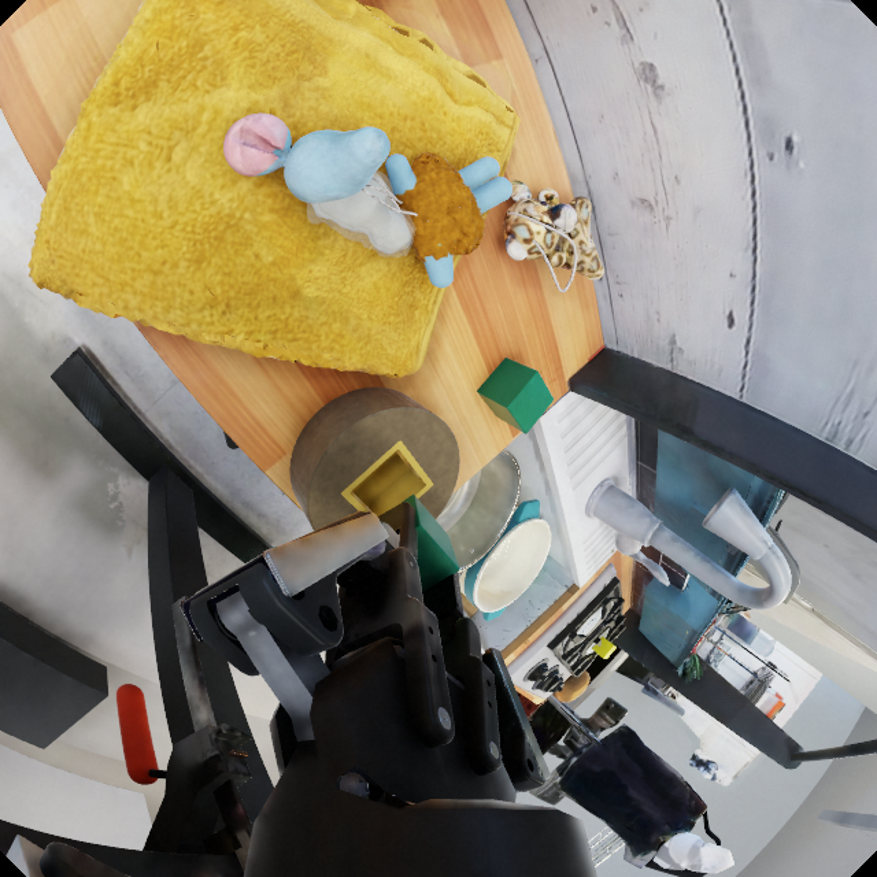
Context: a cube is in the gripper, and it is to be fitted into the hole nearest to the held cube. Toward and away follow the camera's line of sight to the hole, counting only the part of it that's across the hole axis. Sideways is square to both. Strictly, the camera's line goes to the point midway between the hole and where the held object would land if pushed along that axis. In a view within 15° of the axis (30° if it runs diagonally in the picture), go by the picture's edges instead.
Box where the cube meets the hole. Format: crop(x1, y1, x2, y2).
crop(280, 410, 470, 600)
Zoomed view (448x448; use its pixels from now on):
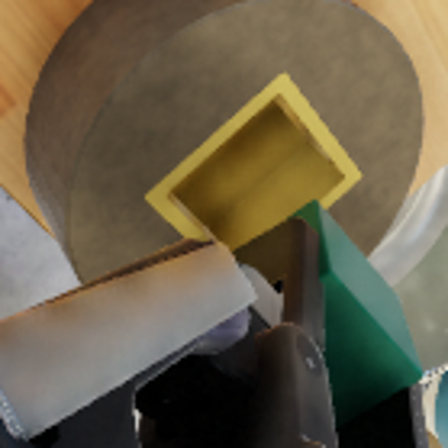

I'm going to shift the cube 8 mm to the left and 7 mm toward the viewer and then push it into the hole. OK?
Not yet. That move goes the wrong way. Swing the cube's back end 15° to the right and 23° away from the viewer, pivoting on its leading end. Shift the cube 8 mm to the right and 7 mm toward the viewer. Then push it straight in.

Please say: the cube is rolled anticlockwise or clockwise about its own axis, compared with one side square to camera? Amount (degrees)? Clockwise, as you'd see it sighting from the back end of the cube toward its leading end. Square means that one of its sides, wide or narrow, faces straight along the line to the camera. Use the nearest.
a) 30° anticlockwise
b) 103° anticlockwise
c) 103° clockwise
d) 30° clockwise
a
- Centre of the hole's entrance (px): [260, 186]
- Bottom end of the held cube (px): [300, 288]
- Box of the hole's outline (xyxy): [164, 91, 346, 271]
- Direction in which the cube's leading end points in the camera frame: [-0.14, -0.30, 0.94]
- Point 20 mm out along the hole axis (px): [306, 236]
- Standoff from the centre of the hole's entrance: 23 mm
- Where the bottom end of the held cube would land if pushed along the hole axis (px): [247, 227]
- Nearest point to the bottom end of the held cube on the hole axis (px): [315, 245]
